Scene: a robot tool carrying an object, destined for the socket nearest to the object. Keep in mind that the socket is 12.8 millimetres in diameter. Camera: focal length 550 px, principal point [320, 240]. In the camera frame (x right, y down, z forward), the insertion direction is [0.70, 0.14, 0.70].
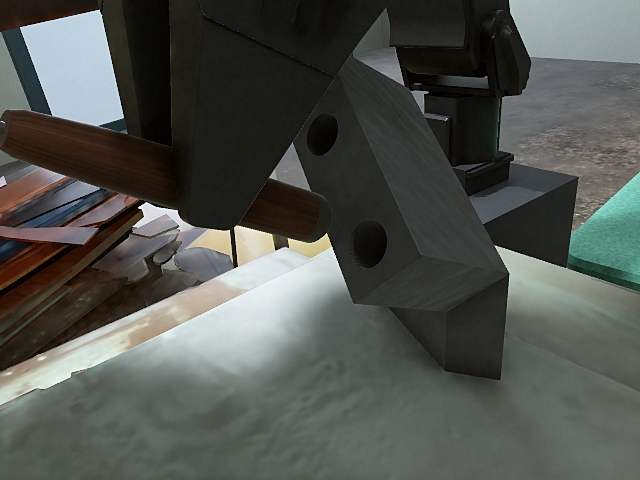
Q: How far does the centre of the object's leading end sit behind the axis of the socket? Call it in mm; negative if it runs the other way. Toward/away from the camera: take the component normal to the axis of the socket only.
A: +3
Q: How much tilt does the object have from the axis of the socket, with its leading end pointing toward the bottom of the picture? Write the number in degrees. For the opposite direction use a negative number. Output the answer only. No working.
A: +2
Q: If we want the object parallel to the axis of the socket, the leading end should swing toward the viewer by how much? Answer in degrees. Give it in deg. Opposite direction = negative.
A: +2
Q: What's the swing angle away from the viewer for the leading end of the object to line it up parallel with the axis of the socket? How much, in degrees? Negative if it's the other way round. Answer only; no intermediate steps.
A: -2
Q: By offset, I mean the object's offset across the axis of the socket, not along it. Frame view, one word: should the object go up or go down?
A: down
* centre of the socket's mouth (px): [367, 244]
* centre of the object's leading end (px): [317, 219]
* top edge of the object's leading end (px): [323, 197]
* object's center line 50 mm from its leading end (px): [126, 164]
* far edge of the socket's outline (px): [349, 240]
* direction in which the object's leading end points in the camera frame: [0.67, 0.17, 0.72]
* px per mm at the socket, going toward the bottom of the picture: 3.9
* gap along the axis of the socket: 17 mm
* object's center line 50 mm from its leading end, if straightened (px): [120, 173]
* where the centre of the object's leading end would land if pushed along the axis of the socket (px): [362, 230]
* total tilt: 3 deg
